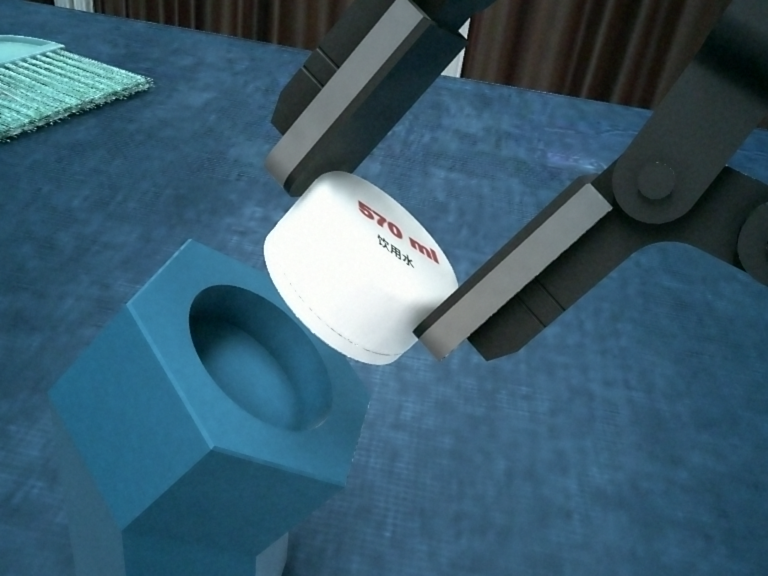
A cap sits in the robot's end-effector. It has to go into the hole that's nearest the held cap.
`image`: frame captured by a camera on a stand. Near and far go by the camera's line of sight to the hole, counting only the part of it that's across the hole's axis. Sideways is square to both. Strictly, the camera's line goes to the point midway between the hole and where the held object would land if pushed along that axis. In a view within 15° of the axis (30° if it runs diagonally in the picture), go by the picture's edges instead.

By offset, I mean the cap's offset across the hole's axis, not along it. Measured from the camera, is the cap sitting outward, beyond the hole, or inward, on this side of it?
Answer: Inward
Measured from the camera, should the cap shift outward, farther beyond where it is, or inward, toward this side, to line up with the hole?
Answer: Outward
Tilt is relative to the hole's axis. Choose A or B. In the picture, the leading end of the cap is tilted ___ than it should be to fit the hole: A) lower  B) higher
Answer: A
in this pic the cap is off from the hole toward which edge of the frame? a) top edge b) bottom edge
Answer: b
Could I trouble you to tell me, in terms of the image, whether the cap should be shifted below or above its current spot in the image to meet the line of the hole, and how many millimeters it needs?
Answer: Above, 0.8 mm
